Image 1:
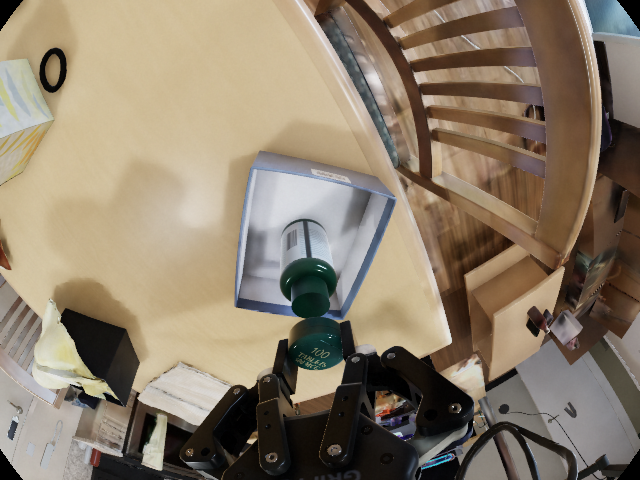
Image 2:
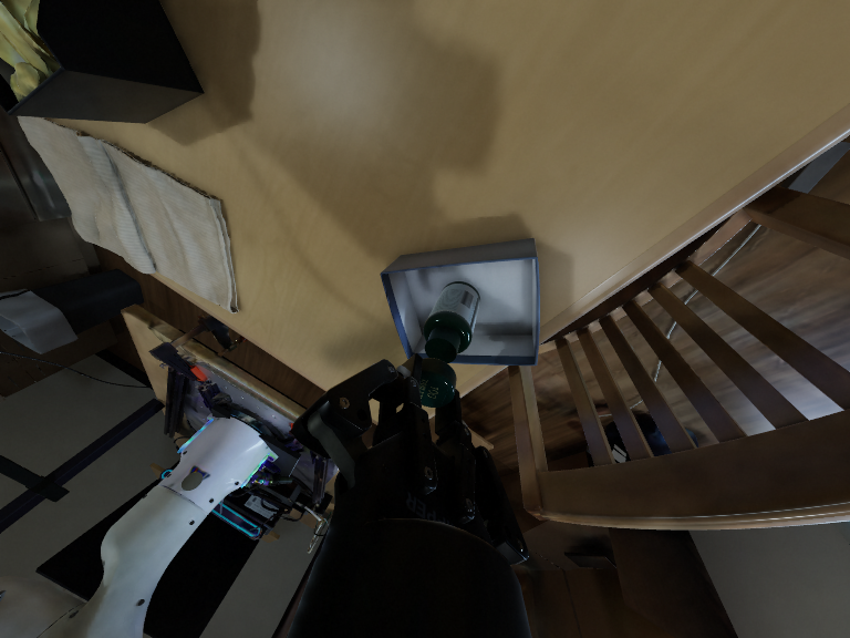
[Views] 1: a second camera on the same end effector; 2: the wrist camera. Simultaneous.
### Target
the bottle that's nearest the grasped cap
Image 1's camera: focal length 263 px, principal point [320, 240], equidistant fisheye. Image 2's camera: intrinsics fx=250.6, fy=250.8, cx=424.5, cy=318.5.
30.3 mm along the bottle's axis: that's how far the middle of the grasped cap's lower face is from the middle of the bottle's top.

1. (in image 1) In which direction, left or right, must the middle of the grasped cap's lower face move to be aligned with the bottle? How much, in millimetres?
2 mm left
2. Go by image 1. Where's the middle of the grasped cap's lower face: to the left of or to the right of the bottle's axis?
right
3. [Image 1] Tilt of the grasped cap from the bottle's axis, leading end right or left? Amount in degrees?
0.6 degrees right
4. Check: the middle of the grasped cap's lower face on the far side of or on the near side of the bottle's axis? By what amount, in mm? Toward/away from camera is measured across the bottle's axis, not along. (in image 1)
1 mm to the near side
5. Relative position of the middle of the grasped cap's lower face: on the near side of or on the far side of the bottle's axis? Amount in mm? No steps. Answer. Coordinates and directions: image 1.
1 mm to the near side
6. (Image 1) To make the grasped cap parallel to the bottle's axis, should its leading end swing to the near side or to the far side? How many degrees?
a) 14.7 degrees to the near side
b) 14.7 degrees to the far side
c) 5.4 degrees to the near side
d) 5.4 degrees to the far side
c
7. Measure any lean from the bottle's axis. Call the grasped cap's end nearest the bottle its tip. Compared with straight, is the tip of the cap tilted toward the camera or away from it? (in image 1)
The tip is tilted 5.4° away from the camera.
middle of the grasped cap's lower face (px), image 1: [316, 335]
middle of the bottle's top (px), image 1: [310, 306]
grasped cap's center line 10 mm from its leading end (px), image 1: [317, 346]
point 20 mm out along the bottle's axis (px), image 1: [312, 325]
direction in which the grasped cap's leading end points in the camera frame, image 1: [-0.09, -0.46, 0.89]
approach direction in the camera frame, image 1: [-0.10, -0.54, 0.84]
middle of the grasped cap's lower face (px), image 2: [433, 375]
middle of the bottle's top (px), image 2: [440, 351]
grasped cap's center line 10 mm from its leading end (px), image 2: [430, 384]
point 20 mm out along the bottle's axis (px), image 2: [434, 366]
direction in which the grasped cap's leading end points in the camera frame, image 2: [0.22, -0.51, 0.83]
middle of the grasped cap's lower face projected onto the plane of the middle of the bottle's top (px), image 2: [442, 352]
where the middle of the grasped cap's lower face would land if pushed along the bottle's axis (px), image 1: [312, 305]
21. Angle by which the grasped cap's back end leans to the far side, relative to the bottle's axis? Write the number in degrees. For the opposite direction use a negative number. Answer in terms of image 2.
-4.2
